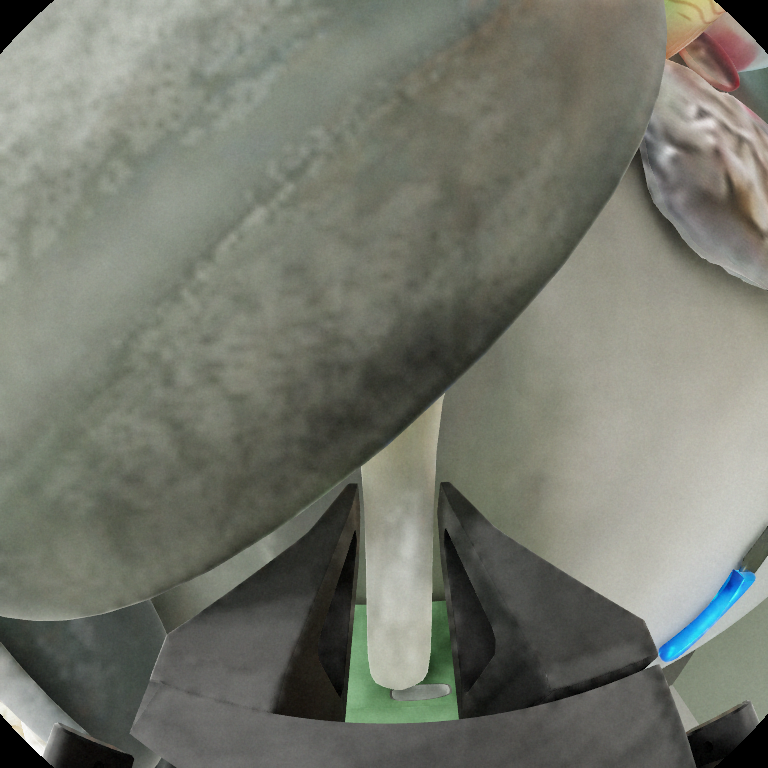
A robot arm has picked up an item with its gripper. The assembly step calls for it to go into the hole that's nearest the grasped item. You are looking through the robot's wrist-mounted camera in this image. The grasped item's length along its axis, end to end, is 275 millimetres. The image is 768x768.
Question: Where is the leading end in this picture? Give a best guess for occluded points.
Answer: (399, 683)
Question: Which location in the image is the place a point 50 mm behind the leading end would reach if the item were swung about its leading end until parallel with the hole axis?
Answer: (398, 618)
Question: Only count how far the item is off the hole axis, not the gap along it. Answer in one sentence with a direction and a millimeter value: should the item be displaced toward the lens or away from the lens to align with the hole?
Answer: It should be displaced 3.1 mm toward the lens.
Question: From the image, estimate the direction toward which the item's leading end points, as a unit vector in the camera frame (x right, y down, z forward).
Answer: [0.02, 0.99, 0.15]
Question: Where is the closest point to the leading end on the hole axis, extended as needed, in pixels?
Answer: (421, 688)
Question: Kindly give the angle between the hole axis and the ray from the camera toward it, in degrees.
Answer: 30°
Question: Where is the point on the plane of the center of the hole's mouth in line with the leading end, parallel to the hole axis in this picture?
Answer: (399, 686)
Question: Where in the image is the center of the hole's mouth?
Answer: (420, 692)
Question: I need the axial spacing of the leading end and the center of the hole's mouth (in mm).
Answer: 3.4 mm
